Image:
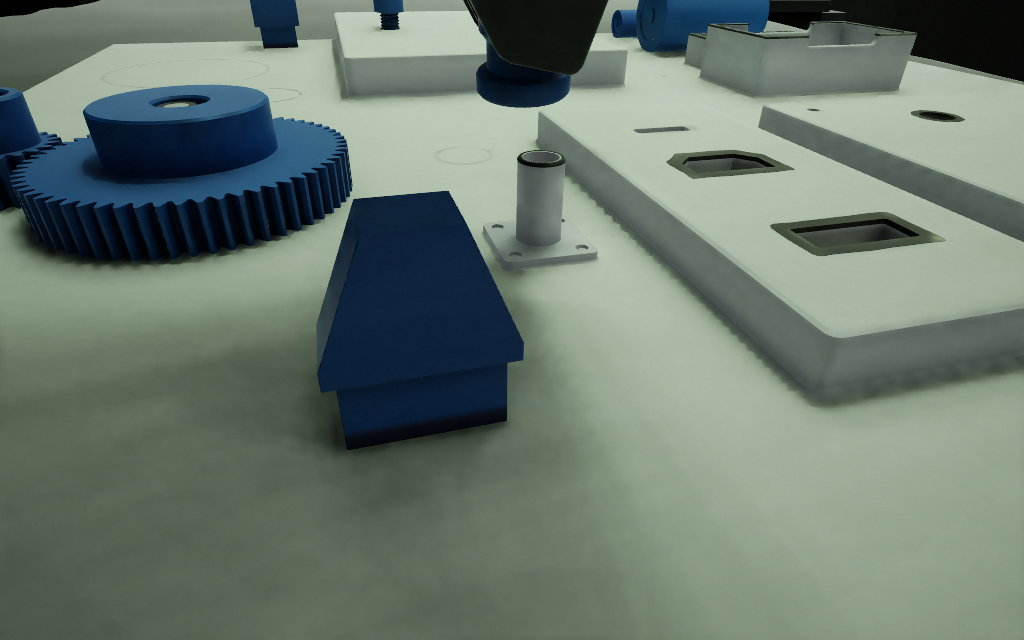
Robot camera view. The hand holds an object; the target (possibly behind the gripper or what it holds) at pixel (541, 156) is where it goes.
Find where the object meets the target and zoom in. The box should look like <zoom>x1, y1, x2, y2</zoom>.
<zoom>440, 40, 590, 190</zoom>
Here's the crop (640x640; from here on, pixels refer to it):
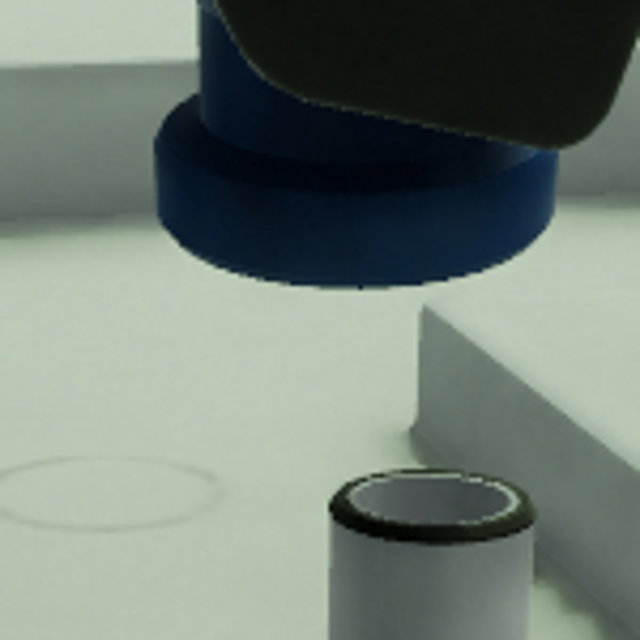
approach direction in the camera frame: [-0.01, 0.84, 0.53]
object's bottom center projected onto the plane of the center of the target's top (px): [348, 518]
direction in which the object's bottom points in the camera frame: [0.00, 0.77, 0.64]
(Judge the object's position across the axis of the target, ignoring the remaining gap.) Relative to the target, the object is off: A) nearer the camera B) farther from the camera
A
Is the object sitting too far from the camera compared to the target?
No
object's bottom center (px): [355, 220]
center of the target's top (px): [433, 497]
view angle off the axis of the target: 72.9°
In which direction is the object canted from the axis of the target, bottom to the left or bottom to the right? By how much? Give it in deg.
right, 0.6°
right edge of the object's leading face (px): [555, 222]
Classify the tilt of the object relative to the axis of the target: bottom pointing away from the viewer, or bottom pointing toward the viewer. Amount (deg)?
away, 7.7°
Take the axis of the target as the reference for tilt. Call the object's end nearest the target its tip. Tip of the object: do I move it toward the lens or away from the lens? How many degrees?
Toward the lens, 7.7°
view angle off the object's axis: 70.8°
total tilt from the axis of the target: 7.7°
